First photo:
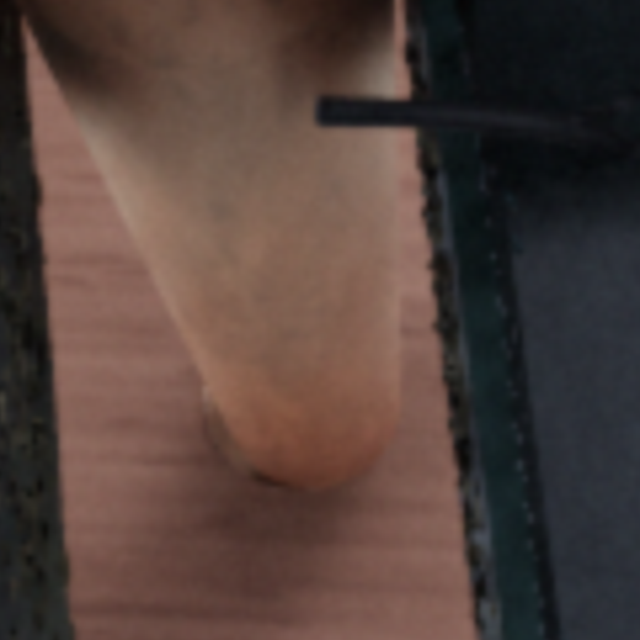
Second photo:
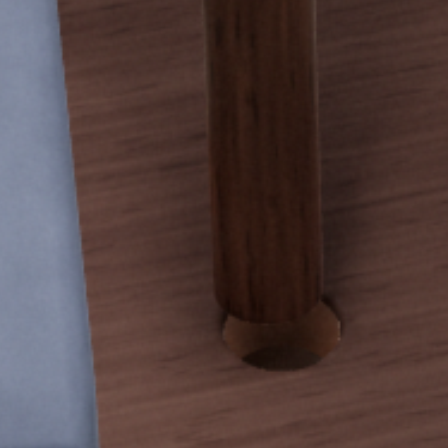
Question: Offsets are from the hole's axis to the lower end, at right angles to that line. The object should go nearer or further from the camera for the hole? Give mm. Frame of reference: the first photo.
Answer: Further, 1.3 mm.
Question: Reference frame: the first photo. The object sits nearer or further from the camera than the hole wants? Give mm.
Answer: Nearer, 1.3 mm.
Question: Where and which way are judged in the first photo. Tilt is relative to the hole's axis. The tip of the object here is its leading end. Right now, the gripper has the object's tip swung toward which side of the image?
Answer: Right
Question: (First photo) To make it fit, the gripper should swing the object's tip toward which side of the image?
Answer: Left
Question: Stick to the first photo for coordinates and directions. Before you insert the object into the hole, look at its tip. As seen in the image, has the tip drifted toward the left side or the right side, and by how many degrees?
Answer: The right side, 2 degrees
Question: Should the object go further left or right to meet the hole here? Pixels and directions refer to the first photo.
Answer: left
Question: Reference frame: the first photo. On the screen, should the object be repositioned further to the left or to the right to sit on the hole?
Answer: It should be repositioned further to the left.
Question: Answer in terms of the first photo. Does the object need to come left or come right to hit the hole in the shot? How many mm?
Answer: Left, 1.1 mm
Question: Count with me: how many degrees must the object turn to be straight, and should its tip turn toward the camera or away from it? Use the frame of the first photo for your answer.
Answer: 10 degrees, toward the camera.
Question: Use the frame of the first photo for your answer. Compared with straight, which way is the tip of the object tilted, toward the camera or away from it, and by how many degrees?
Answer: Away from the camera, 10°
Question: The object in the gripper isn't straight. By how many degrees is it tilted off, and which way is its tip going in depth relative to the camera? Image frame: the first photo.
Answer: 10°, tip away from the camera
